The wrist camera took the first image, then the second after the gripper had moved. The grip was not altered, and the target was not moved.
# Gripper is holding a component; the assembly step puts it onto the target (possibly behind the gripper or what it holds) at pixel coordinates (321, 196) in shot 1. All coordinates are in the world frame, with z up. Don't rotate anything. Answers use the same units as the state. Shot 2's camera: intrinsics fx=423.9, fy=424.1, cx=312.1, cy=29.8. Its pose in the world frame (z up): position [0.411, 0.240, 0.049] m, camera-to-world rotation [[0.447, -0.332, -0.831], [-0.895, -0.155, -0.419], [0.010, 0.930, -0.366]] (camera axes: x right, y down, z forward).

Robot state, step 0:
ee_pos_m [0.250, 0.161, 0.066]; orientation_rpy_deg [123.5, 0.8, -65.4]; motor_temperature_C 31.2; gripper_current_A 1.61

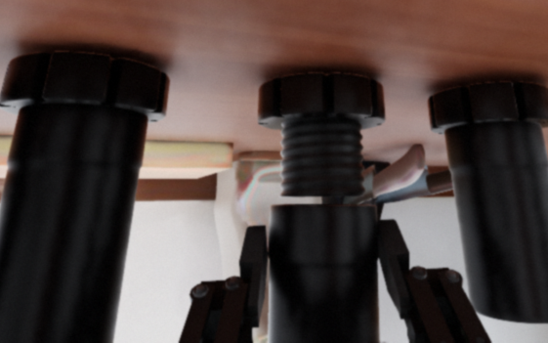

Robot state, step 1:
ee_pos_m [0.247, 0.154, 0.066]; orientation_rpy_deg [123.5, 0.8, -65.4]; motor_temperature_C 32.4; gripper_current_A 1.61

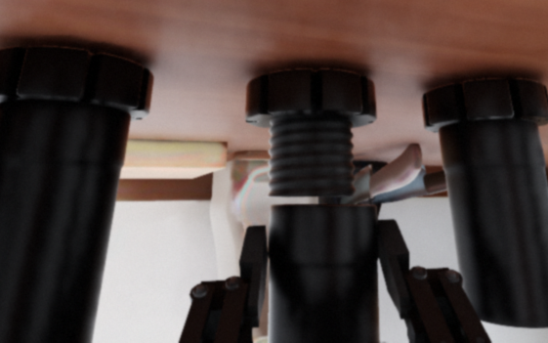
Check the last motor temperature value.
32.4 C
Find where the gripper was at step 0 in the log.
[0.250, 0.161, 0.066]
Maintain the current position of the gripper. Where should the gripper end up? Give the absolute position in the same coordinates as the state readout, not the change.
[0.247, 0.154, 0.066]
